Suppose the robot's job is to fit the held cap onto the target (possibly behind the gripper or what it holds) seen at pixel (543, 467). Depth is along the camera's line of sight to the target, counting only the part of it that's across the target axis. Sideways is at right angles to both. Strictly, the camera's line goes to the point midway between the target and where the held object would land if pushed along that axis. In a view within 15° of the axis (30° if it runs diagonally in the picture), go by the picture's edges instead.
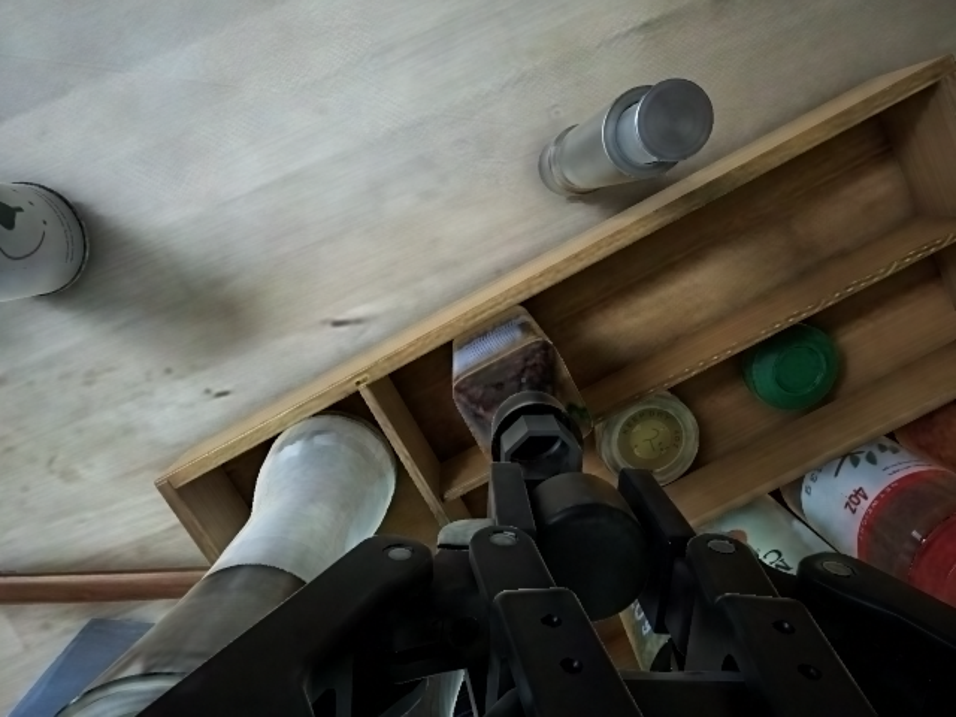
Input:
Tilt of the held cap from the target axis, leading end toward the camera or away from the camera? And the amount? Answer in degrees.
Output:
toward, 1°
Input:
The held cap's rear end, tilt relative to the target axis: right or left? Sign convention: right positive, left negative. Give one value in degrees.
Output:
0
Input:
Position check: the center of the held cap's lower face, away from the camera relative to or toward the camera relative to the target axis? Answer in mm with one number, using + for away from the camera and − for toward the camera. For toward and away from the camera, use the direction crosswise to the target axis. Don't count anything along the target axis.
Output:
7
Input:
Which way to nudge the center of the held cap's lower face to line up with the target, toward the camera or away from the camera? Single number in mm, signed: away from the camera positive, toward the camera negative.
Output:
-7
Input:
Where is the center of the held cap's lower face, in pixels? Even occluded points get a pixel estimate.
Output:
(573, 525)
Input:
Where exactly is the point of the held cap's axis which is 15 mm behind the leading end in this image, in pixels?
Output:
(586, 558)
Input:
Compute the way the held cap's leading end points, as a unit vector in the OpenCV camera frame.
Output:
[-0.04, -0.22, 0.97]
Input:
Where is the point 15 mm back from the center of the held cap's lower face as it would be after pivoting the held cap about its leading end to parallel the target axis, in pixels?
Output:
(585, 558)
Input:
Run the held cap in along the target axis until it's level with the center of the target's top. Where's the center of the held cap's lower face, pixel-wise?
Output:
(558, 487)
